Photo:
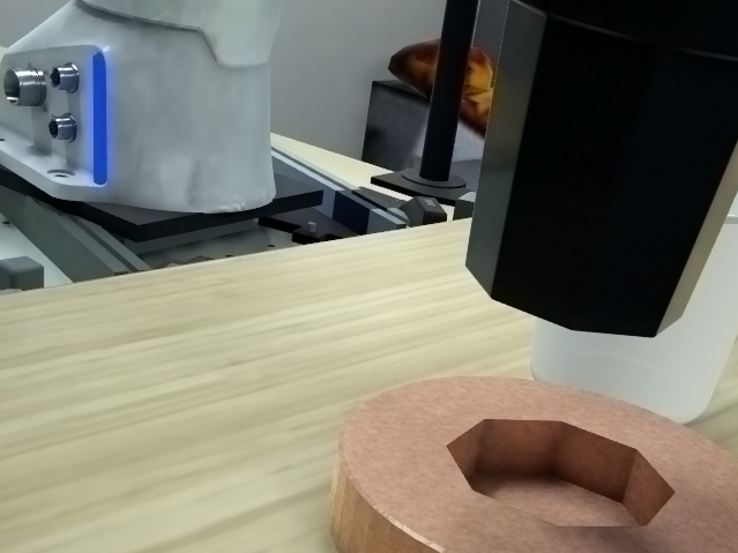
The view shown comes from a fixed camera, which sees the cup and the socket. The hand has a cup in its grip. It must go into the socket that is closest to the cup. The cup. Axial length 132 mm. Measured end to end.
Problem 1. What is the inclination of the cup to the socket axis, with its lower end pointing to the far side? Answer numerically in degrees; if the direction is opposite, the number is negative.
0.4
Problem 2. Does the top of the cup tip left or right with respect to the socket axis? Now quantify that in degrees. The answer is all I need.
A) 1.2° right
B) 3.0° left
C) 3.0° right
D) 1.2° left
C
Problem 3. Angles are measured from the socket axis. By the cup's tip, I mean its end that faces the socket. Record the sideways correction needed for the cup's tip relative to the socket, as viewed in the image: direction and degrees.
Right, 3.0°
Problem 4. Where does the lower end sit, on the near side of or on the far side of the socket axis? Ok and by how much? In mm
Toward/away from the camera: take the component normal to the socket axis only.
Near side, 2.5 mm
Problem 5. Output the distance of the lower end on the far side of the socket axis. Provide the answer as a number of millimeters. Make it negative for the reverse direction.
-2.5
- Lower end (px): (572, 292)
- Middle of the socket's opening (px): (559, 468)
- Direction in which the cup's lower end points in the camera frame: [-0.18, 0.86, 0.47]
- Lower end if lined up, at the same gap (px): (603, 295)
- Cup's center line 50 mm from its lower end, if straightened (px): (622, 82)
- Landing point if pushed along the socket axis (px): (530, 466)
